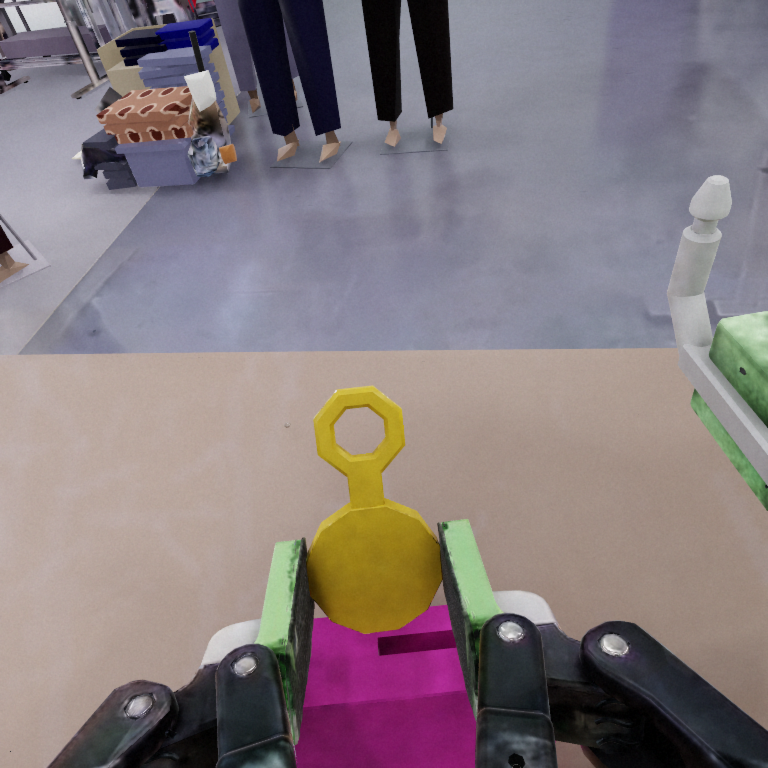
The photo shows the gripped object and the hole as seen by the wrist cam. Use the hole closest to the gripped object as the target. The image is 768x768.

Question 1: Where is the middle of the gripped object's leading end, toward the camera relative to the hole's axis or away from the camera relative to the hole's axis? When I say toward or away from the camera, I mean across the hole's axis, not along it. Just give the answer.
Toward
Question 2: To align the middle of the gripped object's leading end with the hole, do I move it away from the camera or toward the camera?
Away
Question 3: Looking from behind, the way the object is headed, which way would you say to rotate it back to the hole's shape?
Clockwise.
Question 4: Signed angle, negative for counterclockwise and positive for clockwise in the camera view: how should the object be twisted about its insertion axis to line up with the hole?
2°
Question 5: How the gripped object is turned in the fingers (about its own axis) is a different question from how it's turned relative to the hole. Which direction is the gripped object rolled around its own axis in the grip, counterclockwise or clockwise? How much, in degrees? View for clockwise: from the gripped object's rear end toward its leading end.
Counterclockwise, 1°
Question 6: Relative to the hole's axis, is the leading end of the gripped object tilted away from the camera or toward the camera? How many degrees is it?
Toward, 10°
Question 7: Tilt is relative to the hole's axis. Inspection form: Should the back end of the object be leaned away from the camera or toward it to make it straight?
The back end should be leaned 10° toward the camera.
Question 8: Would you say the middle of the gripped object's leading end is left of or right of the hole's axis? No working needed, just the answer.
Left
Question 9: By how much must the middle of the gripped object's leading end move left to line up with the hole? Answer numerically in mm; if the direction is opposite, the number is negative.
-17
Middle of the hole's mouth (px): [442, 639]
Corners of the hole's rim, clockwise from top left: [377, 637], [503, 624], [509, 642], [378, 655]
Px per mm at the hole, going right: 3.5
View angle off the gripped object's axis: 57°
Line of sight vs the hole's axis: 45°
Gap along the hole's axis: 8 mm
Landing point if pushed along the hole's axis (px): [383, 648]
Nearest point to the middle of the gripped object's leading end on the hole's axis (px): [440, 617]
